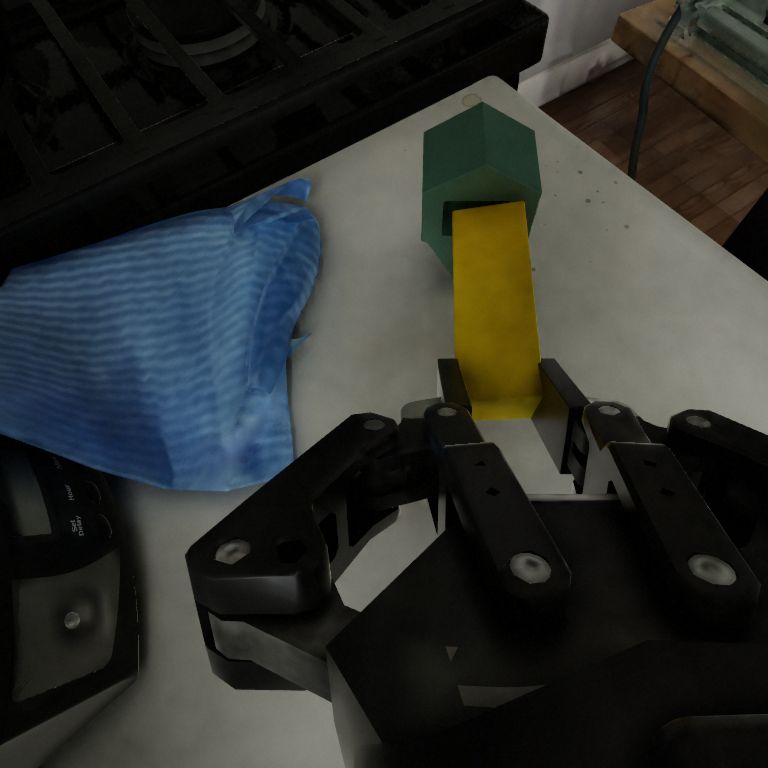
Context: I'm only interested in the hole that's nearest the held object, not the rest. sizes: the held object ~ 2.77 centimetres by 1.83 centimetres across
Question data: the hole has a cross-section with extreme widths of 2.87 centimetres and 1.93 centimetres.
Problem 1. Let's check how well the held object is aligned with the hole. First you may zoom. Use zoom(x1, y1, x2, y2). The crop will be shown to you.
zoom(210, 90, 590, 470)
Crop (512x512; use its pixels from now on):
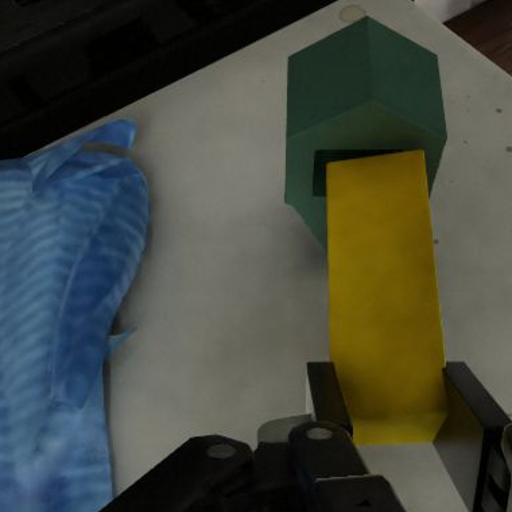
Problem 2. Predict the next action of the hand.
Roll the held object 11° clockwise, as seen from its rear end. Shift the held object 4.3 mm left. Then guide it straight in.
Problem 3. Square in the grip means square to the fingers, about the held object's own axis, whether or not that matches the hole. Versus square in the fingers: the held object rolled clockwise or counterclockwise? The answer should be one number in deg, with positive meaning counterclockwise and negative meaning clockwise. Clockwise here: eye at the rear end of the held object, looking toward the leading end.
11
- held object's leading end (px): [375, 177]
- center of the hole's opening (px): [360, 174]
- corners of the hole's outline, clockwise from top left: [314, 149], [414, 149], [403, 196], [311, 196]
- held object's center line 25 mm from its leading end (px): [379, 243]
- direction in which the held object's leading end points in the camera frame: [0.05, -0.90, 0.44]
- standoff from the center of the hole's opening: 2.3 mm
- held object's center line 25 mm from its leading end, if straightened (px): [379, 243]
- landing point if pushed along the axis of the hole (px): [375, 171]
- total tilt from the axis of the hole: 0°
